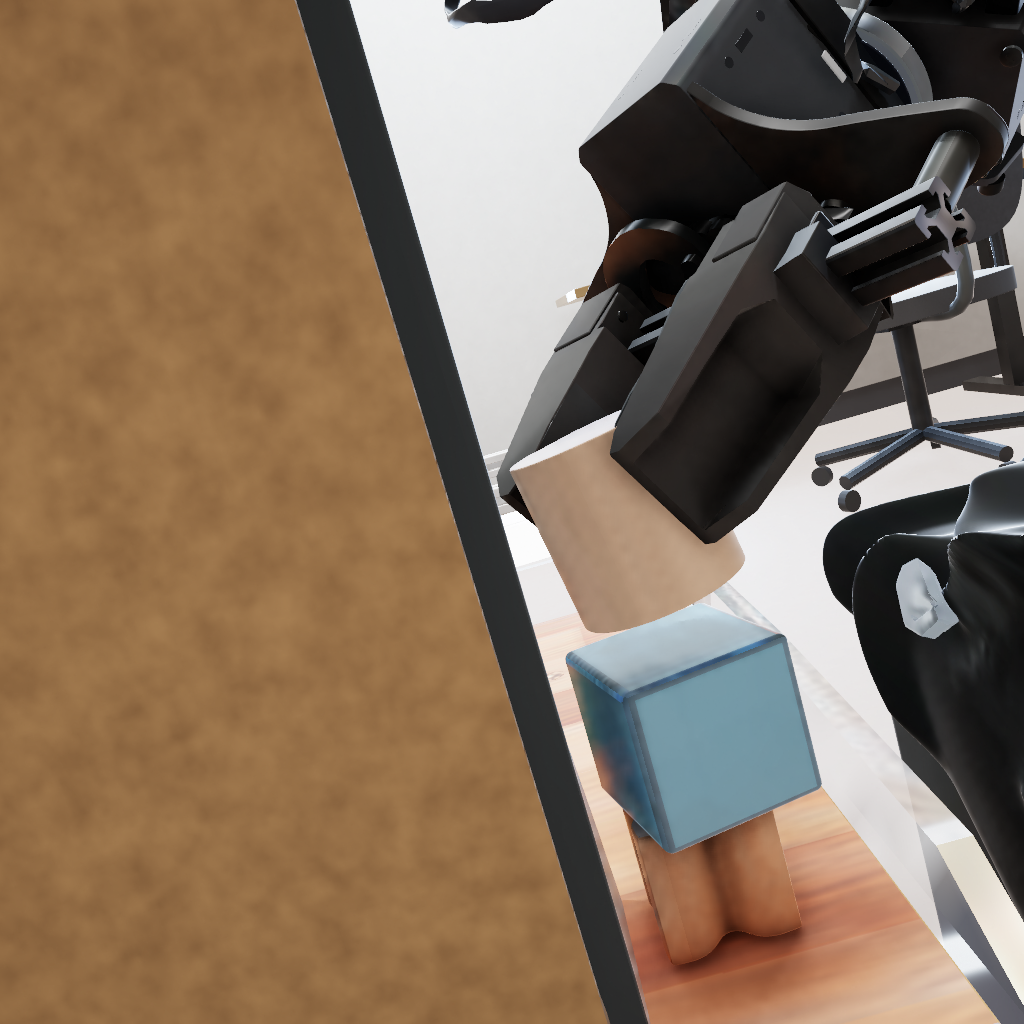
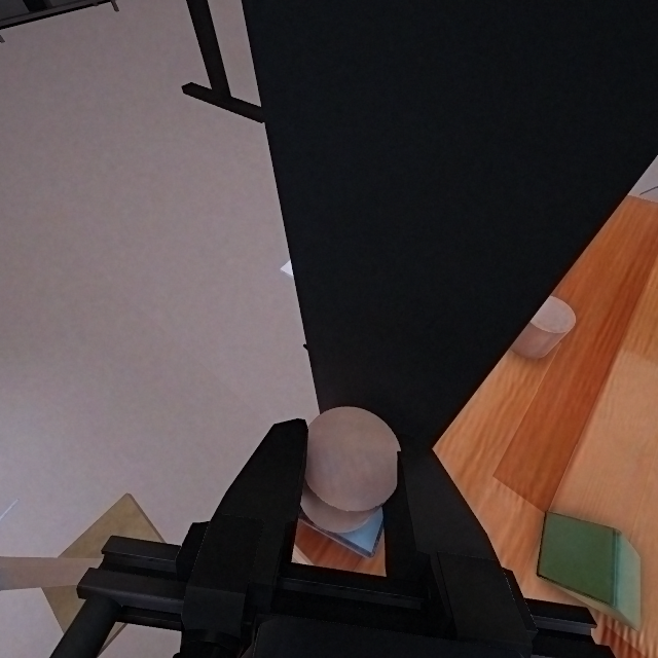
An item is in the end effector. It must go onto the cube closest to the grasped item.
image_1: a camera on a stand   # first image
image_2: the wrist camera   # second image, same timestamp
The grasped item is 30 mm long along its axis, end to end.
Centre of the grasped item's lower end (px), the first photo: (664, 591)
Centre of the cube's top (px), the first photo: (667, 643)
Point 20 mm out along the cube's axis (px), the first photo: (638, 534)
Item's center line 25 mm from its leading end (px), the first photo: (601, 457)
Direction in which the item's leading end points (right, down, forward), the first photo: [0.43, 0.89, 0.12]
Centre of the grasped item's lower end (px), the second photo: (338, 484)
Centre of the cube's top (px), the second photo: (349, 494)
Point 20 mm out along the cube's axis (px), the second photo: (350, 484)
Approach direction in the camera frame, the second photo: [0.04, 0.57, 0.82]
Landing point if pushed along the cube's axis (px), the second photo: (339, 489)
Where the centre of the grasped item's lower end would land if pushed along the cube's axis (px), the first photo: (679, 647)
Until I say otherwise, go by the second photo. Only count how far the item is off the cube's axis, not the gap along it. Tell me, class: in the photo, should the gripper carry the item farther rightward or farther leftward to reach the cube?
It should carry it farther rightward.
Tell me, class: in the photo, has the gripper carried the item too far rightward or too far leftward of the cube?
It has carried it too far leftward.
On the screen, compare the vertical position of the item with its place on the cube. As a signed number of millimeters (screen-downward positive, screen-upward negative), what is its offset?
-1.6 mm
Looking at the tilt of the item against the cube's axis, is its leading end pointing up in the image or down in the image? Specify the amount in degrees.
Down, 6 degrees
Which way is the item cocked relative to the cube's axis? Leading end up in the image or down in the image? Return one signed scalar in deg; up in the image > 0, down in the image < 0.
-6
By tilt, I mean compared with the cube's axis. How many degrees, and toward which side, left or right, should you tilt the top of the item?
8 degrees, left
